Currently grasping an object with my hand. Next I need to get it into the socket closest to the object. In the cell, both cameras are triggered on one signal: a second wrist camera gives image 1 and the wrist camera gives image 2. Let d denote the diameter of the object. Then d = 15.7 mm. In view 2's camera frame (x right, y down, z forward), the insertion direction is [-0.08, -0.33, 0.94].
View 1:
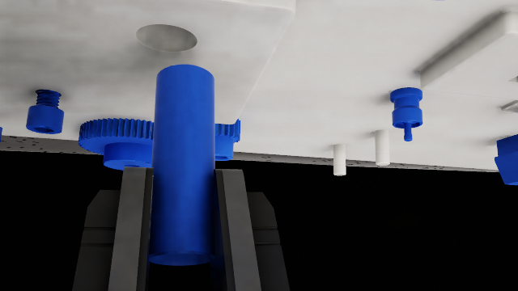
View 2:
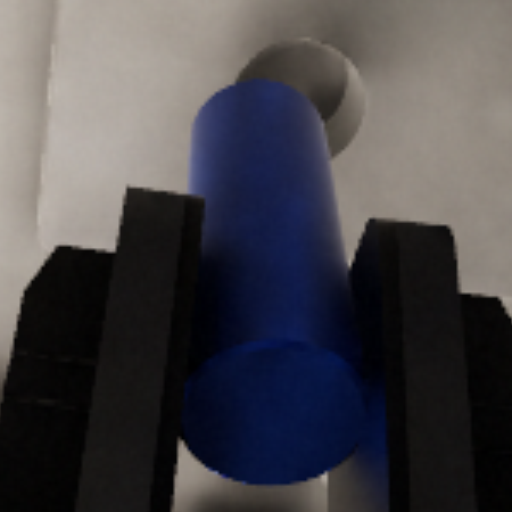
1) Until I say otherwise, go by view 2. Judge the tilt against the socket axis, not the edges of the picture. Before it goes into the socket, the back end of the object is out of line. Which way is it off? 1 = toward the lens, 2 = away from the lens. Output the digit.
2
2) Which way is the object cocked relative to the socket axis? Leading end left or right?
Right
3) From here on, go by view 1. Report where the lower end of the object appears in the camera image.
[185, 79]
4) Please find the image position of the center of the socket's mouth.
[166, 39]
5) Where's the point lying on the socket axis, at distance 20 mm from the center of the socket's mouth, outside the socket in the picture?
[161, 107]
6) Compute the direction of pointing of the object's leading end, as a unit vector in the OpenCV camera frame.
[-0.04, -0.91, 0.41]
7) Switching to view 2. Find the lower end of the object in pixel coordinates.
[257, 139]
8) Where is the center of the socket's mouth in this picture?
[298, 104]
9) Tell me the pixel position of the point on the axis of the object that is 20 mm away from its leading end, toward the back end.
[263, 230]
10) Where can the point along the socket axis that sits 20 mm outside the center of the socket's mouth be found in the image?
[320, 152]
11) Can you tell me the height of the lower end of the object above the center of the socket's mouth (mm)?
11.9
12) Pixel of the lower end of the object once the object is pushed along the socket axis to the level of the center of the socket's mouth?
[250, 112]
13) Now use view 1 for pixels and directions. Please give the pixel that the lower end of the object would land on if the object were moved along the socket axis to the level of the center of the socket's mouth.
[188, 39]
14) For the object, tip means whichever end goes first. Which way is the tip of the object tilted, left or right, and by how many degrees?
Left, 2 degrees
